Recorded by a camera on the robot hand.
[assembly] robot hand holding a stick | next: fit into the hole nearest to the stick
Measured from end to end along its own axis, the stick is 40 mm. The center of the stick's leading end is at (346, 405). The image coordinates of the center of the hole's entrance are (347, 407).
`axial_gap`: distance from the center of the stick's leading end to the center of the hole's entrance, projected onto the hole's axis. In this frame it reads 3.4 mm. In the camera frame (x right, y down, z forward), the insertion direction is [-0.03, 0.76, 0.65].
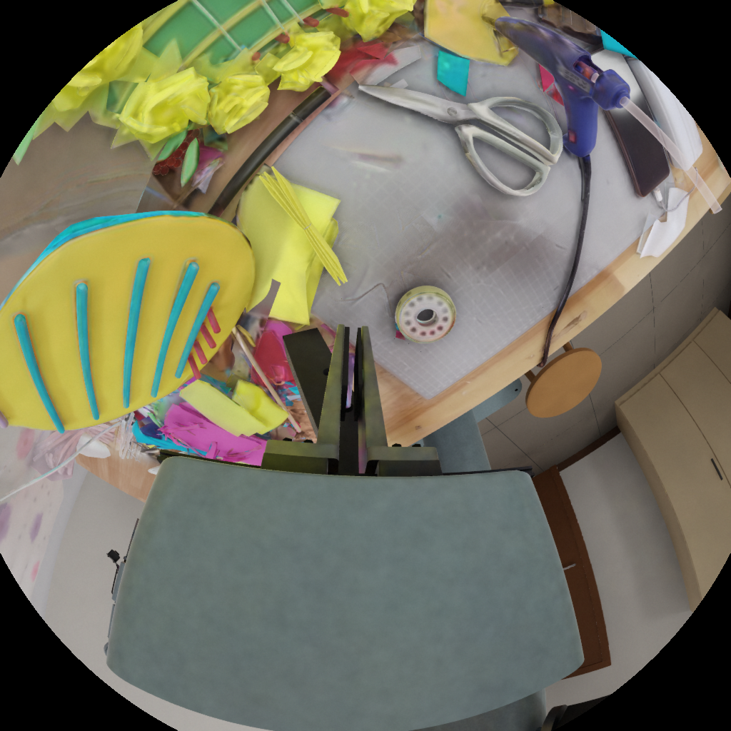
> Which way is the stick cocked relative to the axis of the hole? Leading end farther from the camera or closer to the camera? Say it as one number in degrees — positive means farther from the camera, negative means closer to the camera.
-14

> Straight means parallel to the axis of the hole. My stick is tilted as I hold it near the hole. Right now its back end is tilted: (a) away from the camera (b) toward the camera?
a
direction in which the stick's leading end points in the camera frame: [-0.10, 0.89, 0.45]
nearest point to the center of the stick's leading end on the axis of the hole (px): (347, 404)
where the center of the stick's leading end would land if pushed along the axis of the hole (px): (346, 409)
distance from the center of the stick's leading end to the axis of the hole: 1.6 mm
